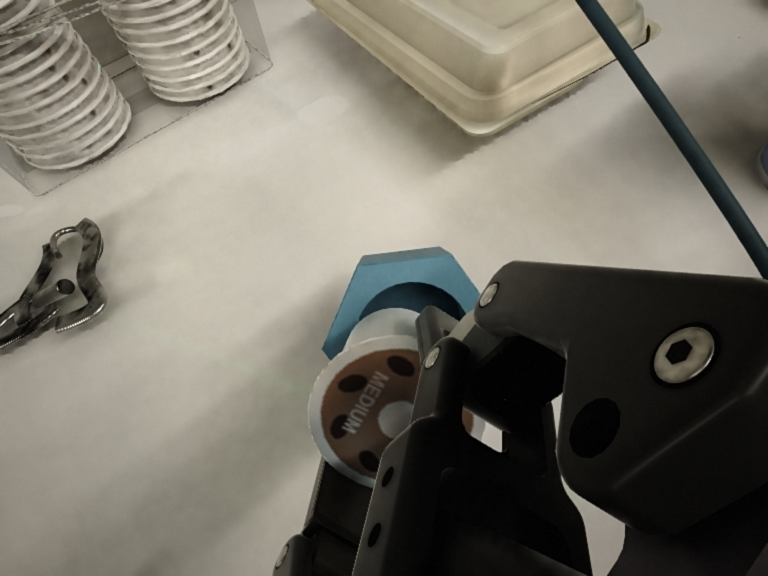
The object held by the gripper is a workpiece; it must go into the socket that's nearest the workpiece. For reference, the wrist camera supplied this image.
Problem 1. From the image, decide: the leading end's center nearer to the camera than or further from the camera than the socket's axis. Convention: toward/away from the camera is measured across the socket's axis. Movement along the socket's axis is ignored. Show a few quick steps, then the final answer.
Leading end at [395, 352], socket at [413, 339]
Gap along the axis ≈ 3.8 mm
Pushed straight in, it lands at [395, 349]
Its miss has a component of 7.7 px further from the camera
Scale that way ≈ 2.51 px/mm
Offset = 7.7 / 2.51 = 3.1 mm
Final answer: Further
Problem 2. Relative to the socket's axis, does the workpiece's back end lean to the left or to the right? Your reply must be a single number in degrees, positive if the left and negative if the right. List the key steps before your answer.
Leading end at [395, 352]
30 mm back along its center line: [396, 393]
If it were straight, that would be at [397, 380]
The difference has a component of 2.4 px to the left
At about 3.17 px/mm, that's 2.4 / 3.17 = 0.8 mm
Its back end leans asin(0.8 / 30) = 2° that way, so its leading end points to the right
Final answer: 2
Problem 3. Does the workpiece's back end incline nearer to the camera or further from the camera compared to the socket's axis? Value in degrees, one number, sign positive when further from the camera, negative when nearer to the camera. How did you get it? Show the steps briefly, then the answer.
Leading end at [395, 352]
30 mm back along its center line: [396, 393]
If it were straight, that would be at [397, 380]
The difference has a component of 12.8 px further from the camera
At about 3.03 px/mm, that's 12.8 / 3.03 = 4.2 mm
Its back end leans asin(4.2 / 30) = 8° that way, so its leading end points nearer to the camera
Final answer: 8
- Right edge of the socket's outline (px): [471, 331]
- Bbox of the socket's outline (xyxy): [355, 282, 471, 394]
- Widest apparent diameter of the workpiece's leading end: 98 px
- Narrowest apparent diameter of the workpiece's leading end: 88 px
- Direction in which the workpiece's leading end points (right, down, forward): [0.01, -0.30, 0.95]
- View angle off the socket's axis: 16°
